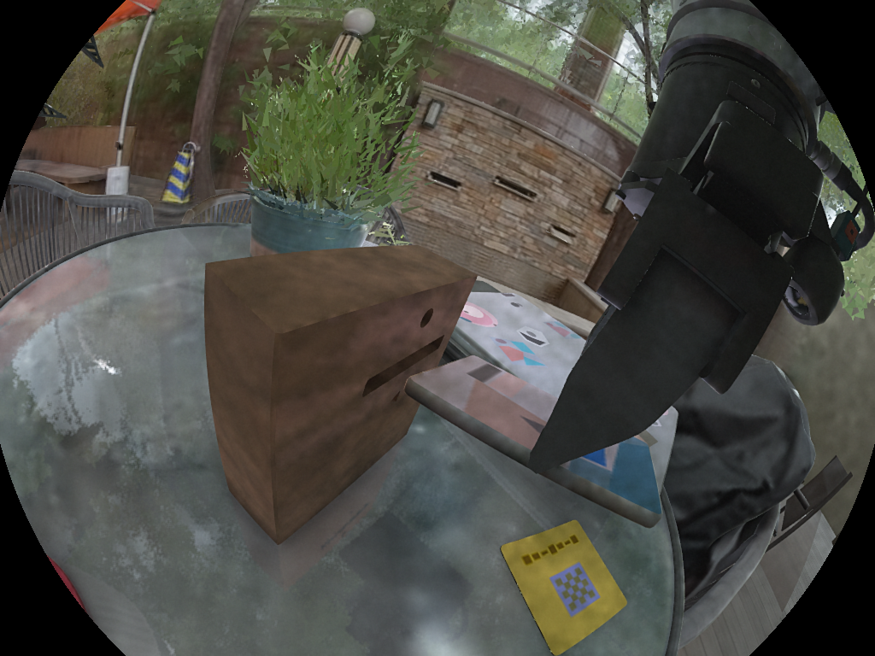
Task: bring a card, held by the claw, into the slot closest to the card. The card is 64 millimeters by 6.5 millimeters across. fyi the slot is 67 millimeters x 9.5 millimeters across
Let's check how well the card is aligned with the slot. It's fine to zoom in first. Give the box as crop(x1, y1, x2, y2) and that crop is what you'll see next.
crop(270, 150, 740, 620)
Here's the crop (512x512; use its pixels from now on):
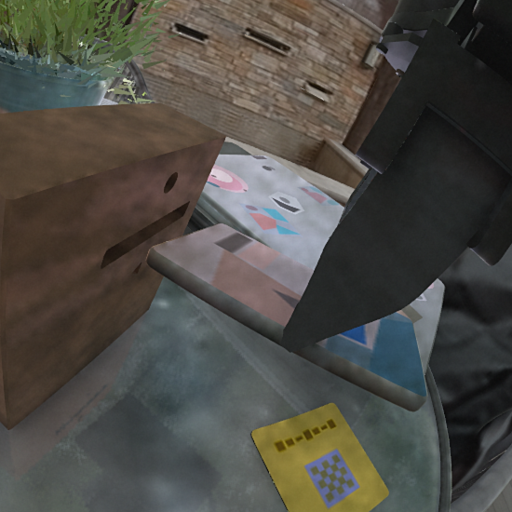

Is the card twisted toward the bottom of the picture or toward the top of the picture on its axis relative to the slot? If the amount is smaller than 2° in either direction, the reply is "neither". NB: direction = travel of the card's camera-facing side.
Up

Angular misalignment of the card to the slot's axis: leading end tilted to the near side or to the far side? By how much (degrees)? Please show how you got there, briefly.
If it were straight, the card would be seen about 78° from end-on
It's seen about 69° from end-on
Its rear end leans 78 - 69 = 9° to the near side, so its leading end points to the far side
Answer: Far side, 9°

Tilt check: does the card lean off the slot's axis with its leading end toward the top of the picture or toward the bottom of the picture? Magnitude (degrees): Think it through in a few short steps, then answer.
Leading end at (187, 238)
50 mm back along its center line: (292, 296)
If it were straight, that would be at (288, 301)
The difference has a component of 5.7 px toward the top of the picture
At about 2.52 px/mm, that's 5.7 / 2.52 = 2.3 mm
Its rear end leans asin(2.3 / 50) = 3° that way, so its leading end points toward the bottom of the picture
Answer: Down, 3°

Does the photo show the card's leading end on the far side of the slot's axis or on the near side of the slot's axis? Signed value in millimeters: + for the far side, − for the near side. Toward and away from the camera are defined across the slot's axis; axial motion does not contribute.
3.5

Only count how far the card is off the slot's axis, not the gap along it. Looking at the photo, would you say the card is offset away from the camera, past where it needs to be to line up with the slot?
Yes

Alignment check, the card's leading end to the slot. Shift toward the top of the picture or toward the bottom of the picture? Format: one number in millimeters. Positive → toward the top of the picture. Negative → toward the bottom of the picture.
-5.1

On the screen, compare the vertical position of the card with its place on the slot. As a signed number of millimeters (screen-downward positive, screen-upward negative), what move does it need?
+5.1 mm

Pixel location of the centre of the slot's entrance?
(152, 229)

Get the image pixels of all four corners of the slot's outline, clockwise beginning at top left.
(105, 250), (190, 200), (183, 215), (99, 270)

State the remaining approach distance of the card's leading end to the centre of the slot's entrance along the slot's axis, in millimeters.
14.2 mm

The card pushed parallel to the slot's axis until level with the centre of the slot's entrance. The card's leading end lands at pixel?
(161, 221)
